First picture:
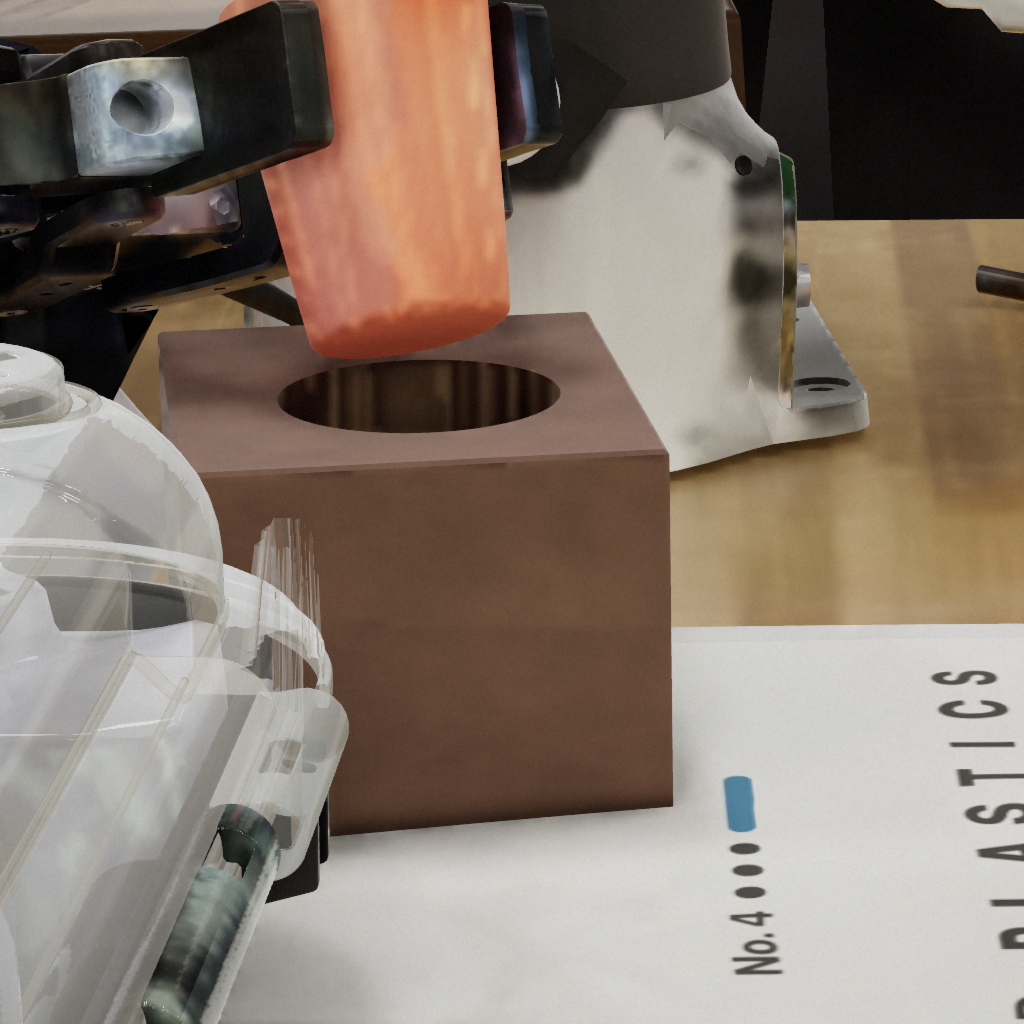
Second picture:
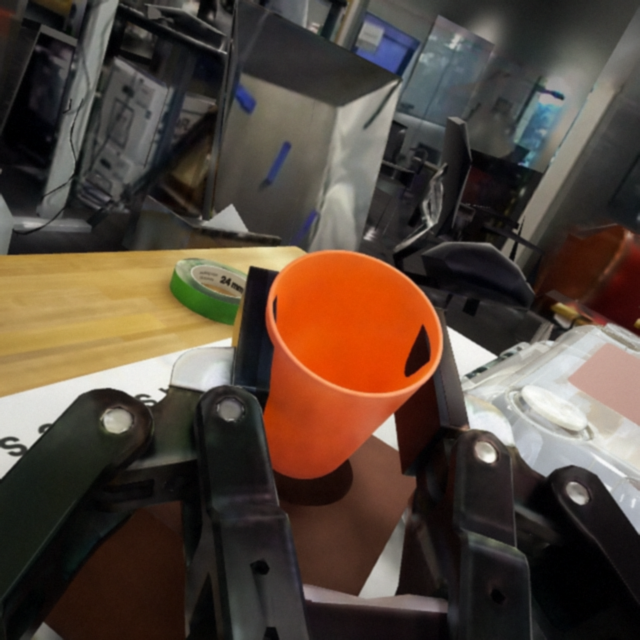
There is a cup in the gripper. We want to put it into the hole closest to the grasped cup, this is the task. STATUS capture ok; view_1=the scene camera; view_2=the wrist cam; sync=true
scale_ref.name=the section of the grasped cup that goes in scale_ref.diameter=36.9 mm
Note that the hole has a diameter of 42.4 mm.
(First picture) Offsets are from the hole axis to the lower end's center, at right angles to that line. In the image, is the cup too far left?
Yes
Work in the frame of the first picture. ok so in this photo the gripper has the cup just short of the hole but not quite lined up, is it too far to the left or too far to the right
too far to the left
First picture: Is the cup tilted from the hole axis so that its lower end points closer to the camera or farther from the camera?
closer
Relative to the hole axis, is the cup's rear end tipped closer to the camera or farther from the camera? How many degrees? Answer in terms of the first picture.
25° farther
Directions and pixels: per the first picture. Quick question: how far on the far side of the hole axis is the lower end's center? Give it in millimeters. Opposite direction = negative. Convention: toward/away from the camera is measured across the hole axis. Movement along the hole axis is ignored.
0.5
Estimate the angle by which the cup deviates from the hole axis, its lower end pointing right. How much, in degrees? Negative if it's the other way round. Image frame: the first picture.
8
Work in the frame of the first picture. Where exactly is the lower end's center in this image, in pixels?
[411, 335]
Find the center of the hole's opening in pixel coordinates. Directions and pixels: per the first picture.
[419, 395]
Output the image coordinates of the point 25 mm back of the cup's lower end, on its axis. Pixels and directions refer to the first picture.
[382, 171]
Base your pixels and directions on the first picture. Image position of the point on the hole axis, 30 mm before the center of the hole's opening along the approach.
[413, 194]
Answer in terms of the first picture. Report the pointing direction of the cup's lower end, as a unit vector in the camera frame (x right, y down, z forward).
[0.18, 0.97, -0.15]
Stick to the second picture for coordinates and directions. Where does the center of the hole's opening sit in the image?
[287, 452]
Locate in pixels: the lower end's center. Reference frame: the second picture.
[300, 430]
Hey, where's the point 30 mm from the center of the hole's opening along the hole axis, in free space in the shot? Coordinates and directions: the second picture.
[328, 367]
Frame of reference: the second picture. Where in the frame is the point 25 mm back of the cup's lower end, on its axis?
[324, 383]
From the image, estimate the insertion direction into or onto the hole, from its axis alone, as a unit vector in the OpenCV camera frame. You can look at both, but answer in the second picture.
[-0.39, 0.84, 0.37]
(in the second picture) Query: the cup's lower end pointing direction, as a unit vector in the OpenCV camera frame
[-0.27, 0.61, 0.74]
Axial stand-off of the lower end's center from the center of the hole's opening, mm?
8.9 mm
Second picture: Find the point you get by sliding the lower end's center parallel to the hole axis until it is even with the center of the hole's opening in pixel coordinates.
[288, 454]
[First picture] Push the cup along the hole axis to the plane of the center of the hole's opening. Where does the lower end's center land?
[413, 394]
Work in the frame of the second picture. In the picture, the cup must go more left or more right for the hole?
More left
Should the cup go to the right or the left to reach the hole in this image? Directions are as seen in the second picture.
The left
